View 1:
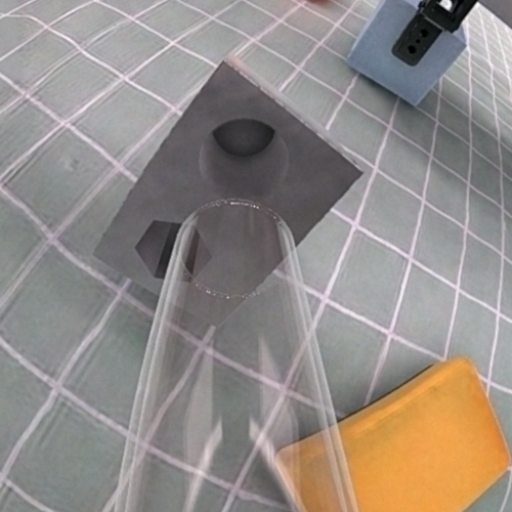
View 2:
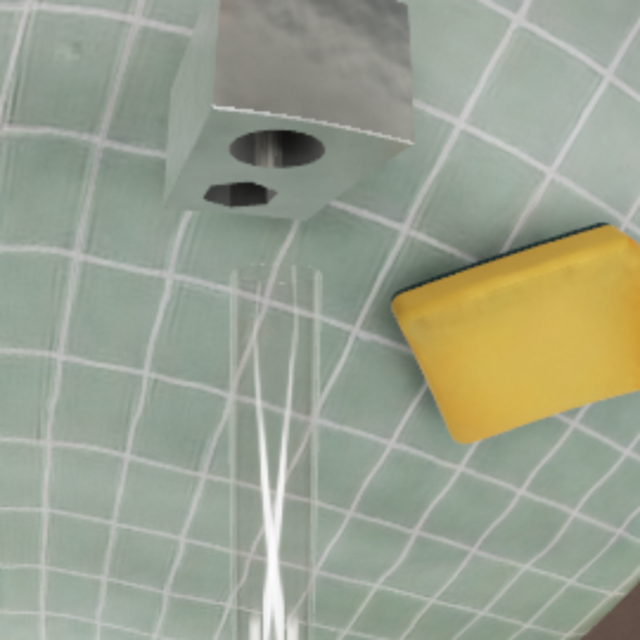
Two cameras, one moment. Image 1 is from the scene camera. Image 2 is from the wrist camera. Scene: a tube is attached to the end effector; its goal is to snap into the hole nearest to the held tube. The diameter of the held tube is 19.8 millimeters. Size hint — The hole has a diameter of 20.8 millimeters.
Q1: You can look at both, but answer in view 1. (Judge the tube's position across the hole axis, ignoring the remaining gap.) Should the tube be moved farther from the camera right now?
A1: No
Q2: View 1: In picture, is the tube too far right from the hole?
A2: No
